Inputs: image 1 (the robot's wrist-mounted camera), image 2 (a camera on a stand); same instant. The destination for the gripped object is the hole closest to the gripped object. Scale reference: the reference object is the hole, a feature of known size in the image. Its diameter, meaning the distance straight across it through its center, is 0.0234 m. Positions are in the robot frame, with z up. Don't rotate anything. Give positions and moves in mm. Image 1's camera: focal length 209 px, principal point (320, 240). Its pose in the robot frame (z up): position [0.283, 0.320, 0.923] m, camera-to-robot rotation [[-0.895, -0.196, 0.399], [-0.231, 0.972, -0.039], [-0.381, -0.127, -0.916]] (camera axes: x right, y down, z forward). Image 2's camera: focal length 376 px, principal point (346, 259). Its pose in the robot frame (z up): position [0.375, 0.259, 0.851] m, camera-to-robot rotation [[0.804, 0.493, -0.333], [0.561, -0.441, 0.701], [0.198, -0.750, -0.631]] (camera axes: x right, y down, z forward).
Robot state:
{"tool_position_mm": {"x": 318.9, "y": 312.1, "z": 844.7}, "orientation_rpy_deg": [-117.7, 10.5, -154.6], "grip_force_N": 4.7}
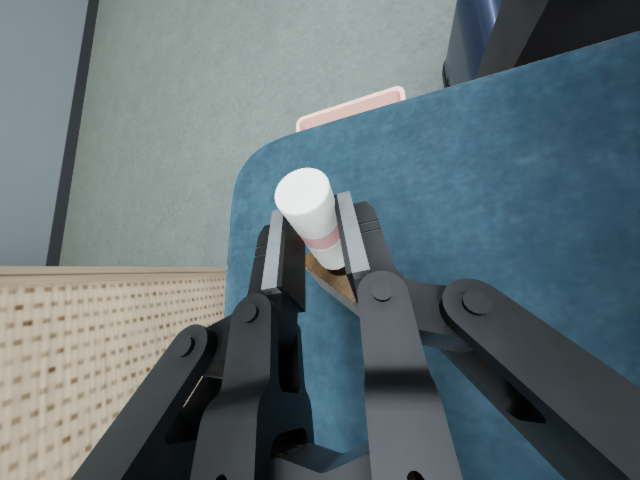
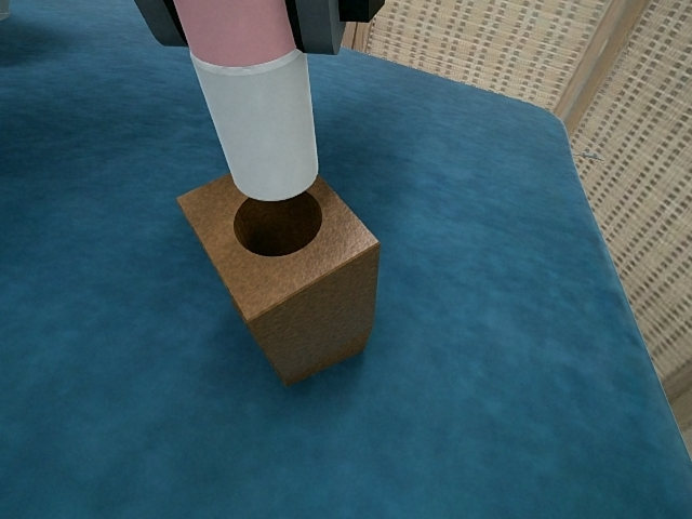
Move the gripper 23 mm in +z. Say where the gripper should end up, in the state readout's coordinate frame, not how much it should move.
{"x": 318.9, "y": 312.1, "z": 867.7}
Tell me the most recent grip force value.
4.7 N
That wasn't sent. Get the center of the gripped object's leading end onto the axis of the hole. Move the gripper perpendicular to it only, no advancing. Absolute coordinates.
{"x": 319.1, "y": 308.9, "z": 843.4}
